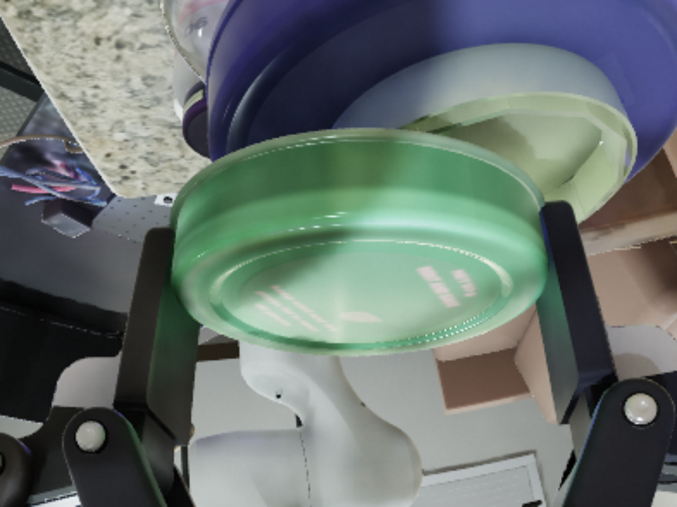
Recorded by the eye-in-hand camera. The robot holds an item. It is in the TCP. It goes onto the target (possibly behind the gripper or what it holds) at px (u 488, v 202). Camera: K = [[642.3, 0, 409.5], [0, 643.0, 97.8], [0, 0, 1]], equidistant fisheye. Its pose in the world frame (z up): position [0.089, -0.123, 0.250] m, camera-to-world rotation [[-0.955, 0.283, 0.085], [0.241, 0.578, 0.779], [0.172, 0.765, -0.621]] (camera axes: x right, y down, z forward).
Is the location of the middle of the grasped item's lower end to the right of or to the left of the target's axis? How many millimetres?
26.9 mm left

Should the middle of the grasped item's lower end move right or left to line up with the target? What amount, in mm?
26.9 mm right

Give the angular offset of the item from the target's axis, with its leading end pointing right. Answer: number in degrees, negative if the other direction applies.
+6

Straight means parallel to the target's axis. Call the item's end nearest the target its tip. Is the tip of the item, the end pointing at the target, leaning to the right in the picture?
Yes

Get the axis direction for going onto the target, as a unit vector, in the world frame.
[0.00, 0.00, -1.00]

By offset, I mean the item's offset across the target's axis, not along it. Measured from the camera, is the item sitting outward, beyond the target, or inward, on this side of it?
Inward

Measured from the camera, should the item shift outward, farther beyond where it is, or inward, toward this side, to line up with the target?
Outward

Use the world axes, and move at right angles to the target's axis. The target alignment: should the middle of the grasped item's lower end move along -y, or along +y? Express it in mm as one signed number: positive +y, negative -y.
+11.5

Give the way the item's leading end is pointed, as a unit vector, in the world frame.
[-0.10, 0.02, -0.99]
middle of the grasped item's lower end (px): [358, 236]
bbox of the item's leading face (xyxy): [170, 125, 545, 302]
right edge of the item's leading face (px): [545, 212]
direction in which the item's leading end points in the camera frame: [-0.07, -0.78, 0.62]
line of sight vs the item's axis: 63°
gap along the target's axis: 5.8 mm
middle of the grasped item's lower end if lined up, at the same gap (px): [494, 226]
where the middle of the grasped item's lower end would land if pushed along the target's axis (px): [354, 210]
